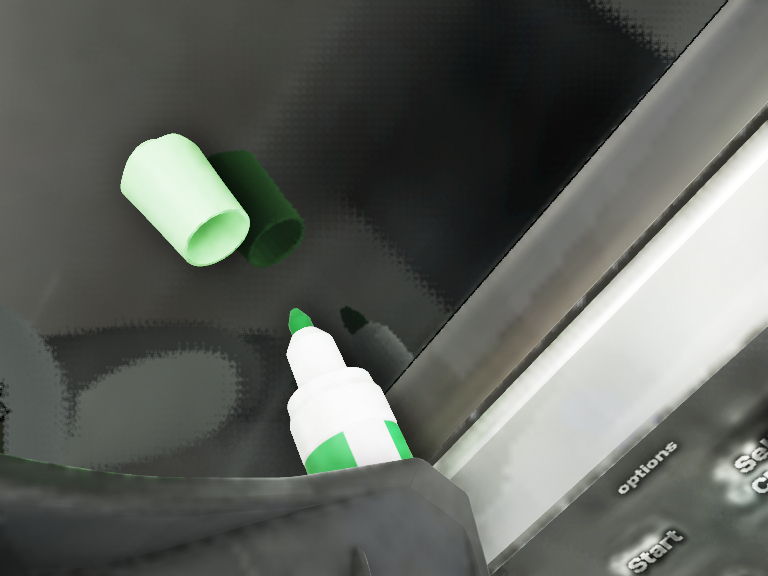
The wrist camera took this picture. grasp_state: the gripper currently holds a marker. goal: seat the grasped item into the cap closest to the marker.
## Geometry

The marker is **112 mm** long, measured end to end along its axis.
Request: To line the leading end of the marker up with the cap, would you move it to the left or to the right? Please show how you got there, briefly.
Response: Leading end at [294, 310], cap at [217, 238]
Gap along the axis ≈ 23.8 mm
Pushed straight in, it lands at [227, 230]
Its miss has a component of 12.1 px to the right
Scale that way ≈ 4.89 px/mm
Offset = 12.1 / 4.89 = 2.5 mm
Final answer: left
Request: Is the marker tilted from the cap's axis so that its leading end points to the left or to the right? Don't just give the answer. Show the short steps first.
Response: Leading end at [294, 310]
30 mm back along its center line: [351, 445]
If it were straight, that would be at [392, 427]
The difference has a component of 42.7 px to the left
At about 5.81 px/mm, that's 42.7 / 5.81 = 7.3 mm
Its back end leans asin(7.3 / 30) = 14° that way, so its leading end points to the right
Final answer: right
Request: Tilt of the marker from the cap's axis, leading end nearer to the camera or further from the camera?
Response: further
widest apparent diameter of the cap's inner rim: 69 px
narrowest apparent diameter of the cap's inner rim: 39 px
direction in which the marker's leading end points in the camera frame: [-0.40, -0.75, 0.52]
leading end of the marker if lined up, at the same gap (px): [284, 318]
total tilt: 16°
